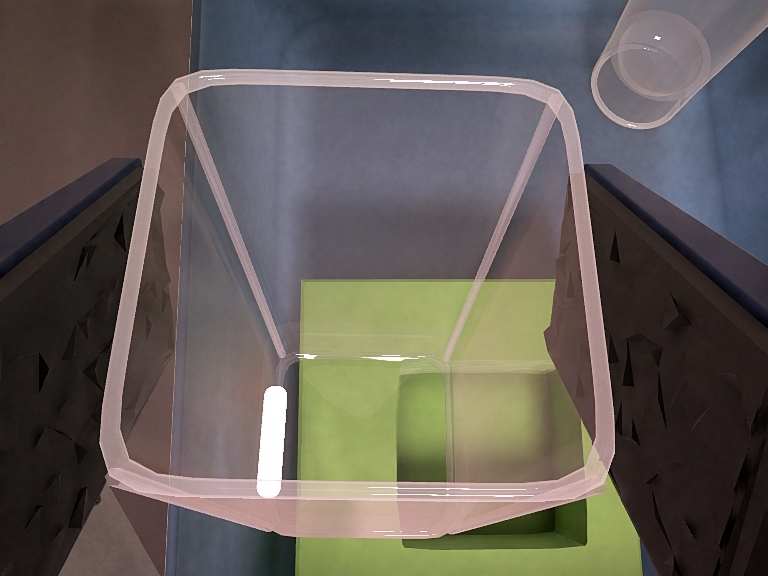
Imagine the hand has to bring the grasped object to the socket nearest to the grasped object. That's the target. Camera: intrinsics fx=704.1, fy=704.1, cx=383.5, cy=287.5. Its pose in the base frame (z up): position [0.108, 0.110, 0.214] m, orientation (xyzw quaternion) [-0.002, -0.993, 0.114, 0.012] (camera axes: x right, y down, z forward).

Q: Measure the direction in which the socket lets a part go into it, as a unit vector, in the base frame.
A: [0.00, 0.00, -1.00]
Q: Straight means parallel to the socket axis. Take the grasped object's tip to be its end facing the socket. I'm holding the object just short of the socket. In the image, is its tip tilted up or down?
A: Down
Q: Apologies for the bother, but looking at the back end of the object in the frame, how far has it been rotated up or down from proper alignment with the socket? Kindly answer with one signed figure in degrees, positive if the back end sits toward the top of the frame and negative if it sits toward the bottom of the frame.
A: +11°
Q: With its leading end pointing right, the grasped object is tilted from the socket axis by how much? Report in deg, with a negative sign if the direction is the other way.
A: 0
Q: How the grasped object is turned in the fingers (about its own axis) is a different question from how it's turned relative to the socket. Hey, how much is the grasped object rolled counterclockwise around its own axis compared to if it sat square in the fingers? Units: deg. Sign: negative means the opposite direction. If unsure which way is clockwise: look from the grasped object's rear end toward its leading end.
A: -1
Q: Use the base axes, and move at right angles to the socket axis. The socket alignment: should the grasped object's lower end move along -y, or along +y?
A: +y
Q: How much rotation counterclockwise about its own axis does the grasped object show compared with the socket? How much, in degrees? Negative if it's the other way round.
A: -1
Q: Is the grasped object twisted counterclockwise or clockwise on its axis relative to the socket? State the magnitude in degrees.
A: 1 degree clockwise
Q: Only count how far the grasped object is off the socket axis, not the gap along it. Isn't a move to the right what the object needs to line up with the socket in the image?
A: Yes
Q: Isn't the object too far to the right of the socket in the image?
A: No
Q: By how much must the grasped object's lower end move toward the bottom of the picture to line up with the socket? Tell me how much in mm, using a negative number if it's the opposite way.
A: 2.3
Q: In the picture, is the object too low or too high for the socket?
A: It's too high in the picture.
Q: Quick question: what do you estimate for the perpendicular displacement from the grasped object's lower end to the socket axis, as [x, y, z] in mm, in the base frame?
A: [-30.2, 2.5, 0.0]
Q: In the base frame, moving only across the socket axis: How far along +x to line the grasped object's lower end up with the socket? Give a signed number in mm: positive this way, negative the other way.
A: -30.2
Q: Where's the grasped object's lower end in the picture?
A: (362, 441)
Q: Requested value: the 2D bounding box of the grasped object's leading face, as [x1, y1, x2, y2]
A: [262, 351, 457, 539]
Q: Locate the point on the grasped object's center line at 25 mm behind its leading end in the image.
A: (362, 413)
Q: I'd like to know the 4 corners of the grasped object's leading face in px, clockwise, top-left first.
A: (276, 351), (451, 355), (457, 539), (262, 537)
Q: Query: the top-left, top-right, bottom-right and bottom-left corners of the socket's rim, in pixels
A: (395, 360), (576, 359), (589, 548), (397, 550)
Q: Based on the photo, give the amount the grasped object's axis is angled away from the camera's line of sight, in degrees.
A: 12
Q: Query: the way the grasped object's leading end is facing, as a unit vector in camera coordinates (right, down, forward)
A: [-0.03, 0.41, 0.91]
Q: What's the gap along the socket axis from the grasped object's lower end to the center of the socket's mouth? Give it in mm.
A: Can't tell exactly from nearly end-on: roughly 0 to 15 mm. A side view would settle it.
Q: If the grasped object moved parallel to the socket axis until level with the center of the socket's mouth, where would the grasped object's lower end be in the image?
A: (362, 441)
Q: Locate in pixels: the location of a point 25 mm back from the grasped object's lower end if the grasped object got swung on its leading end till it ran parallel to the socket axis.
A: (361, 439)
